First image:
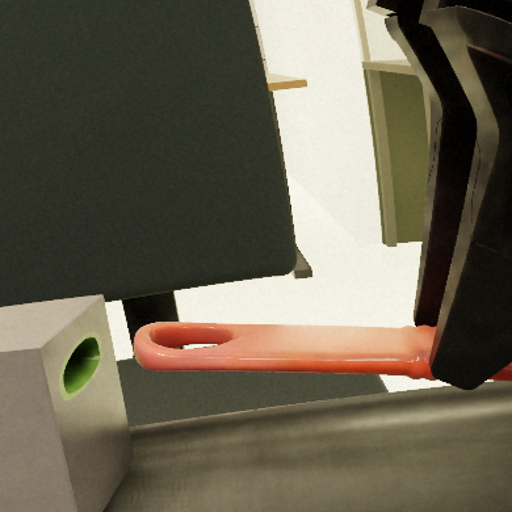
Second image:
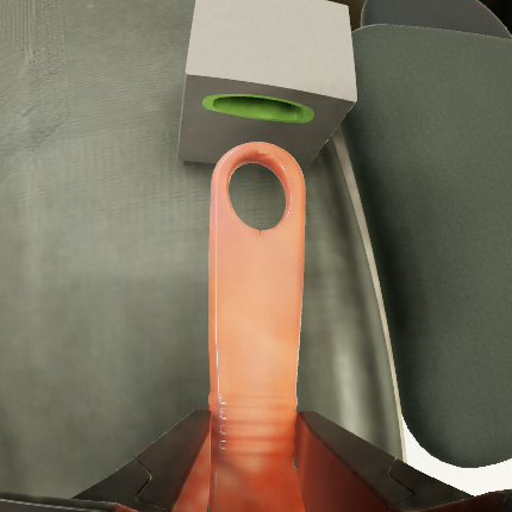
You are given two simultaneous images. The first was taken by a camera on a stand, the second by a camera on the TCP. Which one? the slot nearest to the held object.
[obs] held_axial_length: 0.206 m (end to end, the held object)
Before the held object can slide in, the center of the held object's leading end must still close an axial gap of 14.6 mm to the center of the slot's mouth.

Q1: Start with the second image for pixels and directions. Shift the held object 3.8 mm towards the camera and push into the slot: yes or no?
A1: No. That move goes the wrong way. Swing the held object's rear end 3 deg left and 5 deg towards the camera, pivoting on its leading end. Move the held object 3.8 mm away from the camera. Then push it straight in.
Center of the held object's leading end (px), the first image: (134,345)
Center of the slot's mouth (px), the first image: (82,363)
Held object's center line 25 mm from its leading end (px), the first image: (239,344)
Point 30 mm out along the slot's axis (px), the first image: (199,356)
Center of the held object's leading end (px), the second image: (258,144)
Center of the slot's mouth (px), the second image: (259,107)
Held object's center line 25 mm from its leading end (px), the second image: (260,236)
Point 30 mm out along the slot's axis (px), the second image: (255,203)
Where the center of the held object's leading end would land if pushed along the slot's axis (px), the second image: (260,100)
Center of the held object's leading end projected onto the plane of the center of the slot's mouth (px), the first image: (78,350)
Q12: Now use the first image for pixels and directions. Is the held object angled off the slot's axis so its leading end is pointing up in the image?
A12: Yes
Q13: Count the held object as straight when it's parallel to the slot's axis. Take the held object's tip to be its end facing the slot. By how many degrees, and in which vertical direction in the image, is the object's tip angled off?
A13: 3° up
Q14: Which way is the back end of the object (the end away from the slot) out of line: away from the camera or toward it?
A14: Away from the camera
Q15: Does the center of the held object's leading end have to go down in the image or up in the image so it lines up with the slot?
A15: Down
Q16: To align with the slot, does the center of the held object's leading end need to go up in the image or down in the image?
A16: Down
